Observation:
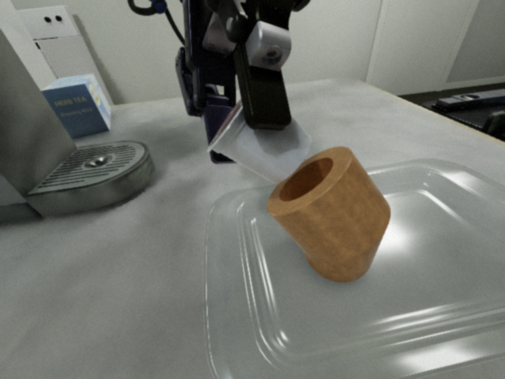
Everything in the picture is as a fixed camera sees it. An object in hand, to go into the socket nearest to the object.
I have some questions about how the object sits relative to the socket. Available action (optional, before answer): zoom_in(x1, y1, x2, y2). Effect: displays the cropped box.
zoom_in(200, 70, 380, 250)
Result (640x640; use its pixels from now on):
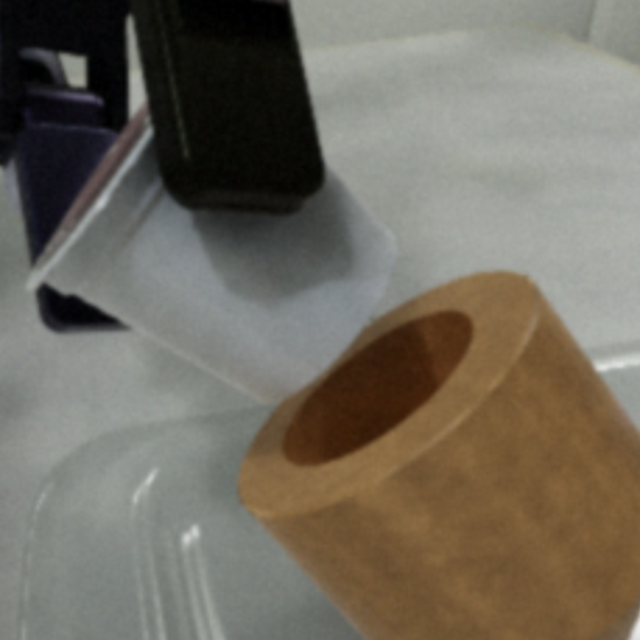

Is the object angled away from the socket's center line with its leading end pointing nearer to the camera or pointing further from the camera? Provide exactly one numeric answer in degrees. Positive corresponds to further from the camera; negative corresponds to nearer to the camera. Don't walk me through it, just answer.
8

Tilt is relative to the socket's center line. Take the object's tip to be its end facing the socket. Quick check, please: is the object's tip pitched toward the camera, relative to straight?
No

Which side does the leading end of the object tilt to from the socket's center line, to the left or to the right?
right

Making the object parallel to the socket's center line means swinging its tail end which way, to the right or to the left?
right

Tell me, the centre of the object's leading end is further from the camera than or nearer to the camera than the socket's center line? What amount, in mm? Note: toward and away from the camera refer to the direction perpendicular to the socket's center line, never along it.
nearer, 2.1 mm
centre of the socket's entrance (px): (371, 386)
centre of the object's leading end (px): (318, 316)
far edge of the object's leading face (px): (295, 290)
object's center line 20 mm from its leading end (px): (231, 246)
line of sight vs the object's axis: 68°
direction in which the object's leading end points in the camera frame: [0.78, 0.53, 0.32]
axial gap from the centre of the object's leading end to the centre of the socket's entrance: 17.1 mm
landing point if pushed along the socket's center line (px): (376, 387)
